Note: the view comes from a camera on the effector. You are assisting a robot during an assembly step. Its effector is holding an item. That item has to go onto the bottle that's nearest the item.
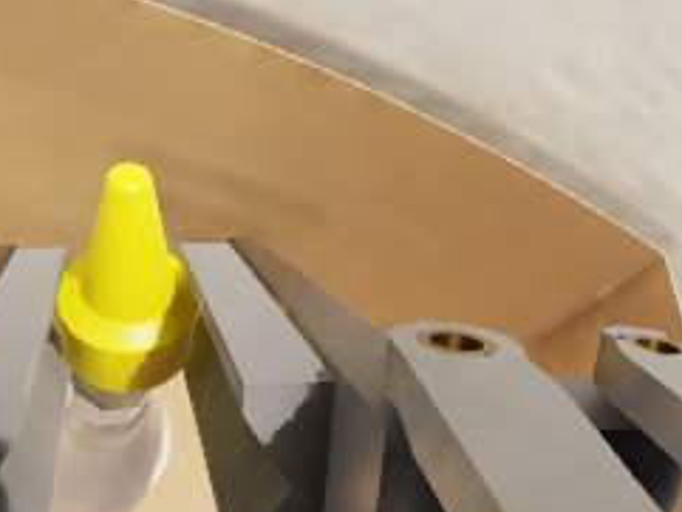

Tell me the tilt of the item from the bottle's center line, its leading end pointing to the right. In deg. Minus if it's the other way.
11

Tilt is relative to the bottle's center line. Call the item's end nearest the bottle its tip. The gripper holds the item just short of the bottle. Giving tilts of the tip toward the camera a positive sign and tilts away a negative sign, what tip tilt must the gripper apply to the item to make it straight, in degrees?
-8°

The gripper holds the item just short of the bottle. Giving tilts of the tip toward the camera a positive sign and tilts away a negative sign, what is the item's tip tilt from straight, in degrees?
+8°

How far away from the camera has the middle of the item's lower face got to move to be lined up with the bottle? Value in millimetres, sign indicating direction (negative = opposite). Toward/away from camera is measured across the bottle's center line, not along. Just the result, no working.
0
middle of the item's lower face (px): [126, 339]
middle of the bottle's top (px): [112, 369]
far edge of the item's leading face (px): [146, 290]
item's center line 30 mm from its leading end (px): [128, 198]
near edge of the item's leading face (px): [104, 392]
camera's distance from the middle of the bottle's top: 13.2 cm
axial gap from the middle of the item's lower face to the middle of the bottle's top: 14 mm
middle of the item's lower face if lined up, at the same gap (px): [124, 336]
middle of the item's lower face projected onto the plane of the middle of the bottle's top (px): [114, 371]
